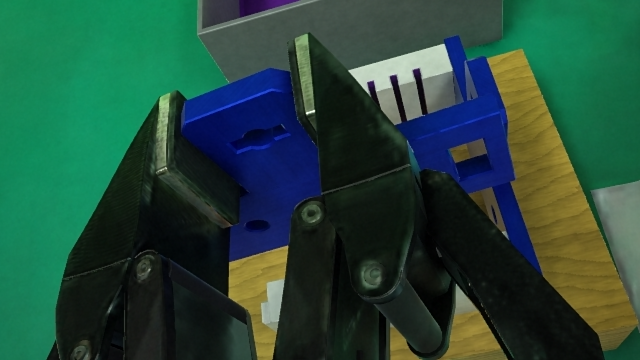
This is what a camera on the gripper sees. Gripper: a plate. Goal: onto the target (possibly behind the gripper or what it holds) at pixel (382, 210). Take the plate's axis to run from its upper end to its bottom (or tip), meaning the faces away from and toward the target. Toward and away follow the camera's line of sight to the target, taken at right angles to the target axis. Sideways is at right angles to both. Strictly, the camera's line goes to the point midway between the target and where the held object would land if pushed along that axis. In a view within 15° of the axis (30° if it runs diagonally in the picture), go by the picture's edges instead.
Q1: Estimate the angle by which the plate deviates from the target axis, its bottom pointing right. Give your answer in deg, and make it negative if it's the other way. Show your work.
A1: Bottom at [343, 220]
50 mm back along its center line: [264, 135]
If it were straight, that would be at [291, 129]
The difference has a component of 27.2 px left
At about 4.47 px/mm, that's 27.2 / 4.47 = 6.1 mm
Its upper end leans asin(6.1 / 50) = 7° that way, so its bottom points right
Answer: 7

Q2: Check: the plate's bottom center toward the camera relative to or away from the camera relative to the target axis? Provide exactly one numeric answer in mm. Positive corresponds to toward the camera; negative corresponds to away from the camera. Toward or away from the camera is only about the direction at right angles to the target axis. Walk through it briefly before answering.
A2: Bottom at [343, 220], target at [382, 210]
Gap along the axis ≈ 56.7 mm
Pushed straight on, it lands at [377, 280]
Its miss has a component of 60.9 px toward the camera
Scale that way ≈ 2.33 px/mm
Offset = 60.9 / 2.33 = 26.1 mm
Answer: 26.1

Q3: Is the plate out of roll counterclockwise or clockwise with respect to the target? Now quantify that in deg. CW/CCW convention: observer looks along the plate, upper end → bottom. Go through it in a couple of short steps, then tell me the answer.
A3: Across its bottom, its midline runs from [200, 262] to [513, 171]
Matched to the target, that would run from [200, 263] to [512, 169]
So it's rolled about 1° clockwise
Answer: Clockwise, 1°
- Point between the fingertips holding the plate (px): [261, 105]
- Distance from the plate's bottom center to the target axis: 29.5 mm
